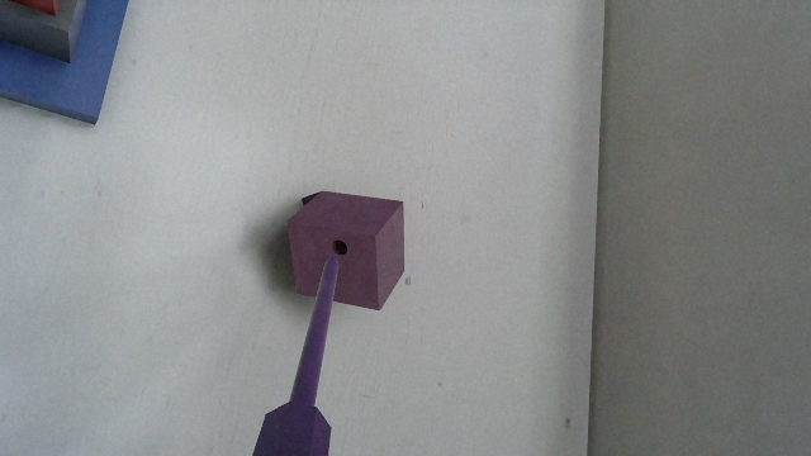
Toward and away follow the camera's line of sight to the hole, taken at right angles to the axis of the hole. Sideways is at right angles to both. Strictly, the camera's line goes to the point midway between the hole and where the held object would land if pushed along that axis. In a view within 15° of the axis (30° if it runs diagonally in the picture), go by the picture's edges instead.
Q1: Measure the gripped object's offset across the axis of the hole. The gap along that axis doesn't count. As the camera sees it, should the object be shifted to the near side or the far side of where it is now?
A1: the far side
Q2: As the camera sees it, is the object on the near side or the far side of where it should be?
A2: the near side
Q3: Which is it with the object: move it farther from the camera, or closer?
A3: Move it farther from the camera, 4.5 mm.
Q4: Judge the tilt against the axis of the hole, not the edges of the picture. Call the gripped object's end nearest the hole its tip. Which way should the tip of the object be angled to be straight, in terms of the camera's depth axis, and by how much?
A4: Toward the camera, 25°
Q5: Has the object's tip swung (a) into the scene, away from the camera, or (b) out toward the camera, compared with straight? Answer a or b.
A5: a
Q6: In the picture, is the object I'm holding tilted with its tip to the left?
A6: Yes
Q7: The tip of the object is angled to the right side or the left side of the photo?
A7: It is angled to the left side.
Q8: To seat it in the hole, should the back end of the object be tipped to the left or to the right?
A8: left
